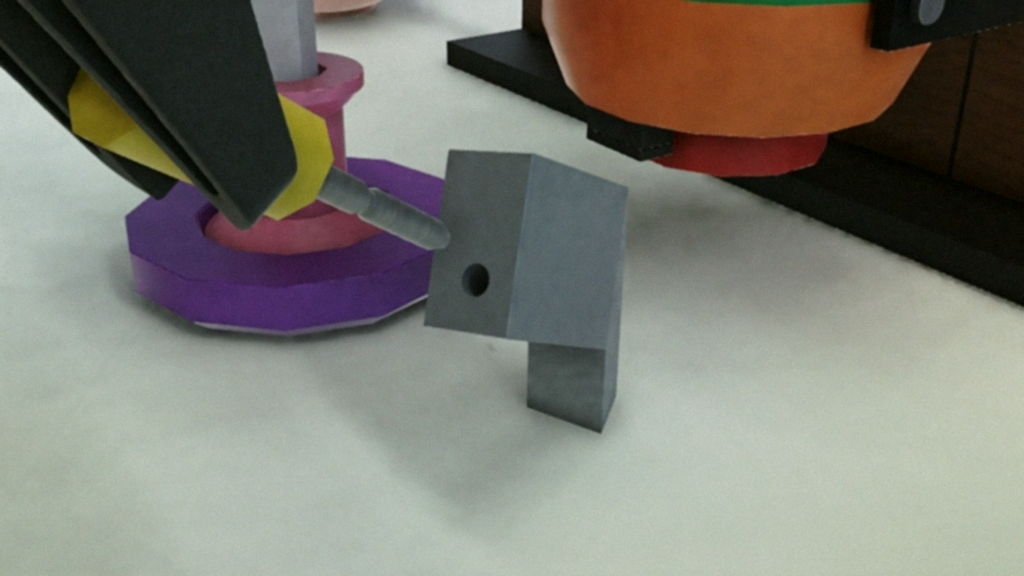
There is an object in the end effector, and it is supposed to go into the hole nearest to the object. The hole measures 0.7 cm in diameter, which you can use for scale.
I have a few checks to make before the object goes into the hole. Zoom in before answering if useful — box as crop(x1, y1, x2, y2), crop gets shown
crop(280, 130, 590, 440)
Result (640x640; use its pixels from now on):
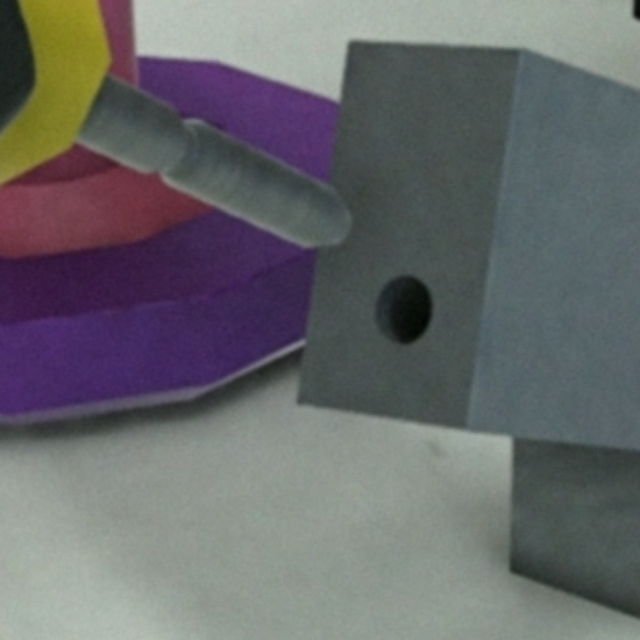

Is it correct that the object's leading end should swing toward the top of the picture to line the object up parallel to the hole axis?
Yes

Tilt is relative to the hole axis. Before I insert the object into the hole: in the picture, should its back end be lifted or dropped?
Dropped

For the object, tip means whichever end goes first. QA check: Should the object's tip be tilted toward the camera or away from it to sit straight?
The tip should be tilted 4° toward the camera.

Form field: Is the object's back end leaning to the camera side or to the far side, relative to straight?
The back end leans 4° to the camera side.

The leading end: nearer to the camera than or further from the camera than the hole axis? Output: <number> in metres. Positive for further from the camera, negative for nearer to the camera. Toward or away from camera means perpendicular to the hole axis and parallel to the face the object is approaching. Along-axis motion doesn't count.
-0.0036

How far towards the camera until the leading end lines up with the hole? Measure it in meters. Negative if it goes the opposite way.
-0.0036

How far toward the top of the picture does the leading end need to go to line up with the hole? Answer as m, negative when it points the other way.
-0.0066

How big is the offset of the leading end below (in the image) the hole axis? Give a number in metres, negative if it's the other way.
-0.0066
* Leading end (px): (336, 226)
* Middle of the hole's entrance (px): (403, 310)
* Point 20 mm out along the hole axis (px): (279, 288)
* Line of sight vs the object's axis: 35°
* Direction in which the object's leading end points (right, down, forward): [0.46, 0.21, 0.86]
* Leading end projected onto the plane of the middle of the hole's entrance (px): (445, 250)
